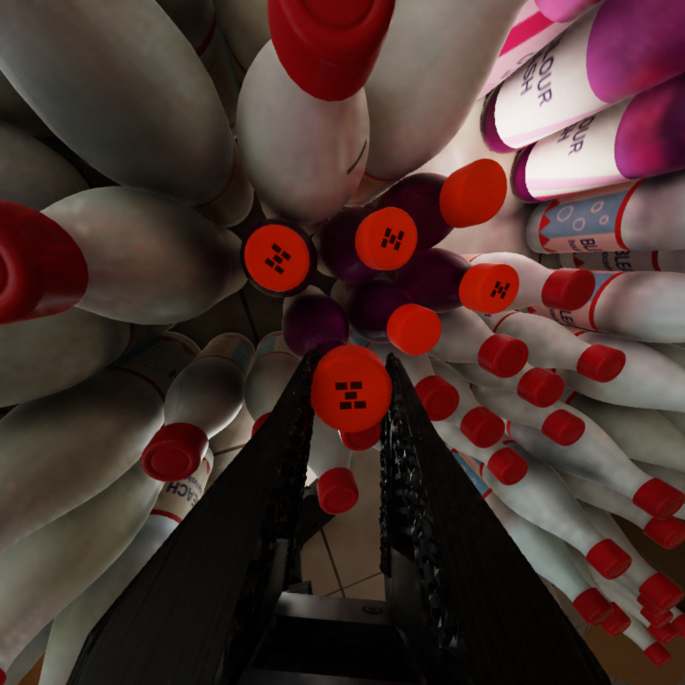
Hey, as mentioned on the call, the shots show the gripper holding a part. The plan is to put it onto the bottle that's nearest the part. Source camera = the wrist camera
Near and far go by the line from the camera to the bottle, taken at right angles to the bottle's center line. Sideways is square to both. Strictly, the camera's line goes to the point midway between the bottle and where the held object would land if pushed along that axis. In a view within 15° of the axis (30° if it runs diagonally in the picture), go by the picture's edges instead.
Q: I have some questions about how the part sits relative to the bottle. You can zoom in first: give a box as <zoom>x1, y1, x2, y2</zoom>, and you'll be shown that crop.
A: <zoom>240, 270, 410, 440</zoom>
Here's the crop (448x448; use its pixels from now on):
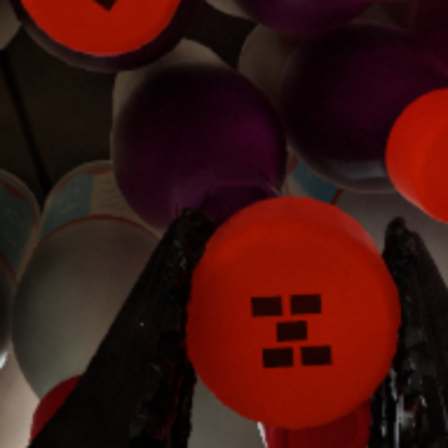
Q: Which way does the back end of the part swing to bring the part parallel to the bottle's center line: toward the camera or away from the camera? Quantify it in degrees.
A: away, 15°
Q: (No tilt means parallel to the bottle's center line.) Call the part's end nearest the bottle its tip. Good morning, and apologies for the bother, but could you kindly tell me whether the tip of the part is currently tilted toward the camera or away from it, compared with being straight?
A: Away
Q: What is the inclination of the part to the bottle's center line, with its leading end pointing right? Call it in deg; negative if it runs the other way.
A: 9
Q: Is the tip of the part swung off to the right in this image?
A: Yes.
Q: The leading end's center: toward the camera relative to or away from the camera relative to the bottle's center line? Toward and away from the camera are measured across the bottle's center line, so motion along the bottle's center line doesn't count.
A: toward
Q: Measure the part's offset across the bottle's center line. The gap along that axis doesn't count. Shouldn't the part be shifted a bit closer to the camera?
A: No
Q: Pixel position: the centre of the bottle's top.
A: (237, 231)
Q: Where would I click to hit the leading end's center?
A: (290, 292)
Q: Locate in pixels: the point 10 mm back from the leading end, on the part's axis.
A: (291, 314)
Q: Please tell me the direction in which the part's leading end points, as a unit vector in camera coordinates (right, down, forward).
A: [0.02, -0.15, 0.99]
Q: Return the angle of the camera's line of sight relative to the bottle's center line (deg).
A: 24°
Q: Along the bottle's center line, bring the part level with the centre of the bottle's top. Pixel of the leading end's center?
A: (244, 209)
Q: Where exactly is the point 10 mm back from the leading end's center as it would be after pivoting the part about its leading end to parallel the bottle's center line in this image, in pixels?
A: (308, 325)
